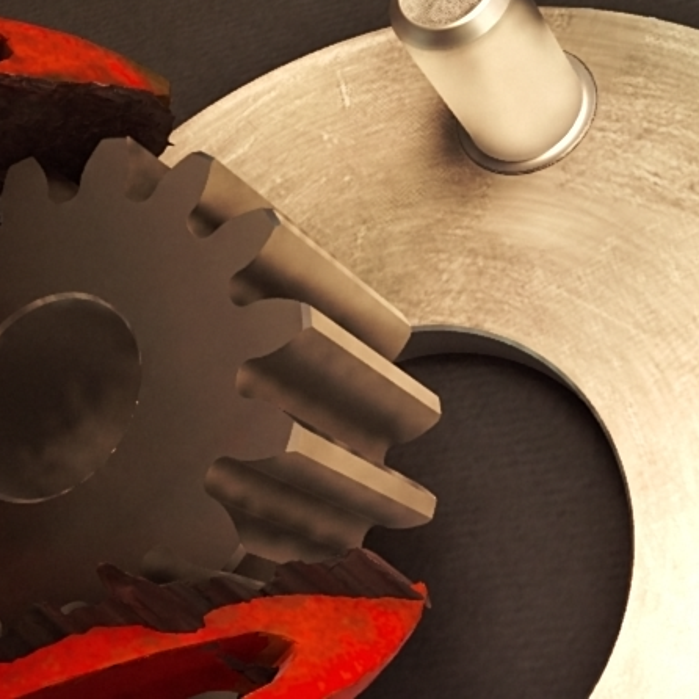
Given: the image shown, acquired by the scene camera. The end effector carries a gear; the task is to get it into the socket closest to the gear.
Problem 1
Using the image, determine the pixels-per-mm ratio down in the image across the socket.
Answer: 10.0

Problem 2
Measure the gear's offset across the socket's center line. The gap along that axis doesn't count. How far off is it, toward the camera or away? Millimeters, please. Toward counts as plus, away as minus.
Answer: -5.5 mm

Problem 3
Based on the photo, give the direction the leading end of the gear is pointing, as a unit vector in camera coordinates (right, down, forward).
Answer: [0.31, 0.39, 0.87]

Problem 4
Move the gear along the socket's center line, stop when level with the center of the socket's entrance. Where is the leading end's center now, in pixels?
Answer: (351, 541)

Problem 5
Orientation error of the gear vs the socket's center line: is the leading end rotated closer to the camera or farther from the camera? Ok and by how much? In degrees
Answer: 3° farther

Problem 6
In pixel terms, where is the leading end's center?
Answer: (223, 470)

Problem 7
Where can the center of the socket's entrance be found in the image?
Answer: (396, 554)

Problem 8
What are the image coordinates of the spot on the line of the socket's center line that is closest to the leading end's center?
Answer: (274, 484)
